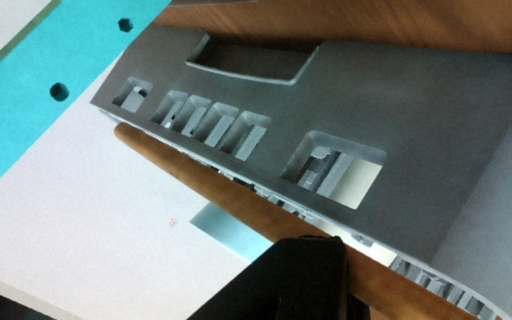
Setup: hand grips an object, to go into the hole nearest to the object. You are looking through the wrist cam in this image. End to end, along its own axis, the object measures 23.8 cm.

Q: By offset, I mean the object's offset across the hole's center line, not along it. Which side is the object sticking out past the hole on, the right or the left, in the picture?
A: left
